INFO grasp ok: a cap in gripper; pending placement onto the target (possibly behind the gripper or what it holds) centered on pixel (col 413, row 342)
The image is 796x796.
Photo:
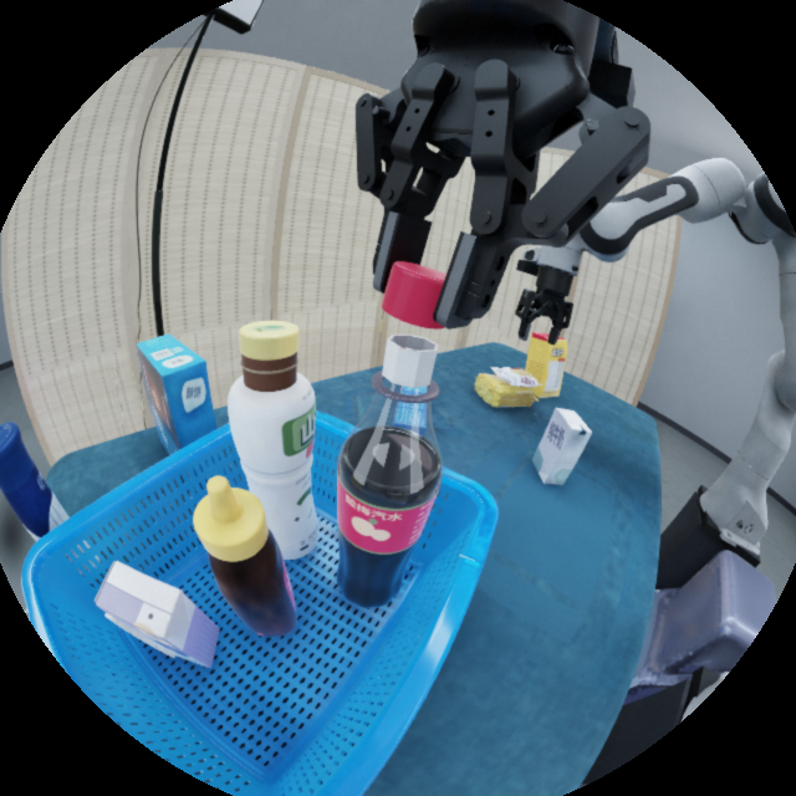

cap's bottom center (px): (414, 314)
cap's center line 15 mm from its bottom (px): (424, 282)
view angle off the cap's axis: 74 degrees
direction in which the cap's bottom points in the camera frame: [-0.27, 0.79, 0.54]
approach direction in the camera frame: [-0.15, 0.87, 0.47]
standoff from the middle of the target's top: 14.0 mm
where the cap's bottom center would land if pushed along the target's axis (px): (409, 343)
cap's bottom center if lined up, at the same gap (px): (418, 313)

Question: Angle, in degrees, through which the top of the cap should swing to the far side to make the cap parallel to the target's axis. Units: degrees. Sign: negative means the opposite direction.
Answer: 5

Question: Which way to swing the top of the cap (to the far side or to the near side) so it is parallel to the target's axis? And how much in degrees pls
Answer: 5 degrees to the far side
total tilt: 9 degrees
